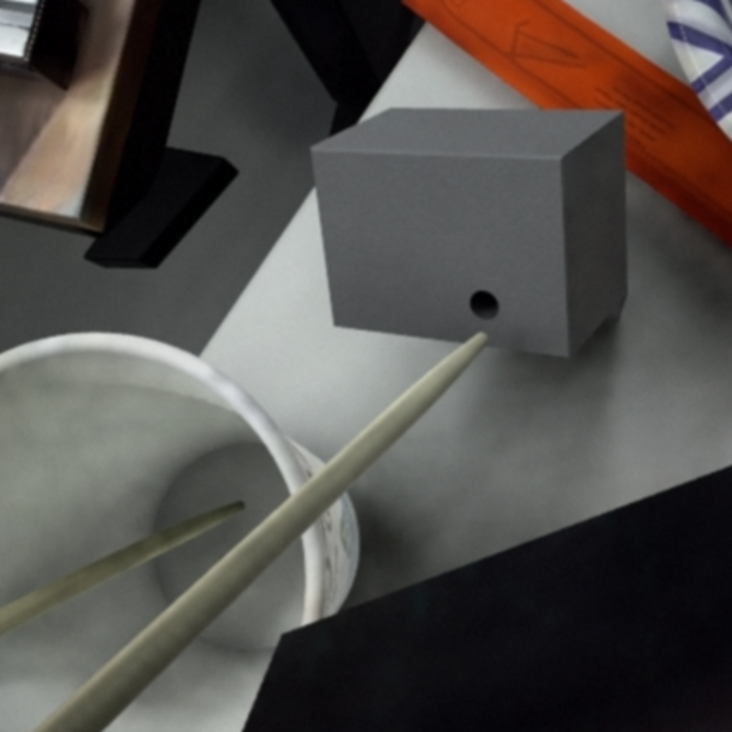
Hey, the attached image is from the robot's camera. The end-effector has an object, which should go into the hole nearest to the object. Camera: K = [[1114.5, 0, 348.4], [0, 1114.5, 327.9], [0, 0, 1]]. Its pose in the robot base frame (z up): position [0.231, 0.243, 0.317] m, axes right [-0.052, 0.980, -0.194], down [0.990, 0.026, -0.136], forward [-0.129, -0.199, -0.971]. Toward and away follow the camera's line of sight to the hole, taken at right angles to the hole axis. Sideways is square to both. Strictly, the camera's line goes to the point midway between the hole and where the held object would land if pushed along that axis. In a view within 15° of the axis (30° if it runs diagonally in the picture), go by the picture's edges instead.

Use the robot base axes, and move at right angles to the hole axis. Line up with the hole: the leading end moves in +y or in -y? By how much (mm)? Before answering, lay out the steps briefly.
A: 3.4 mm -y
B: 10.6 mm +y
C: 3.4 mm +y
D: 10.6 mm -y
Move down in the image ≈ -4.8 mm, along [0.70, 0.70, -0.16]
Move away from the camera ≈ 0.0 mm, along [0.50, -0.63, -0.59]
y: -4.8 × 0.7 + 0.0 × -0.63 = -3.4 mm
=> A
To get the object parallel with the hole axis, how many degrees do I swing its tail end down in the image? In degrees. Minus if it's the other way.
0
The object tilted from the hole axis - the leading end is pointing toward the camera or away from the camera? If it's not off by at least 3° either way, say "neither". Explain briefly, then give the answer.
Leading end at (482, 338)
50 mm back along its center line: (379, 436)
If it were straight, that would be at (357, 457)
The difference has a component of 28.4 px toward the camera
At about 4.41 px/mm, that's 28.4 / 4.41 = 6.4 mm
Its tail end leans asin(6.4 / 50) = 7° that way, so its leading end points away from the camera
=> away
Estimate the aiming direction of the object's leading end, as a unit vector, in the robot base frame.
[-0.44, 0.26, -0.86]
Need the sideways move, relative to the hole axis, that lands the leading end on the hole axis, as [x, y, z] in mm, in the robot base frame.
[-3.4, -3.4, 0.7]
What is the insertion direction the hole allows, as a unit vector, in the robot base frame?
[-0.51, 0.34, -0.79]
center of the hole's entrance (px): (484, 305)
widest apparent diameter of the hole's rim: 32 px
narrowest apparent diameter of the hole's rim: 26 px
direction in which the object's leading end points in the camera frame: [0.44, -0.31, 0.84]
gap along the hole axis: 8.6 mm
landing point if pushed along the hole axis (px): (500, 322)
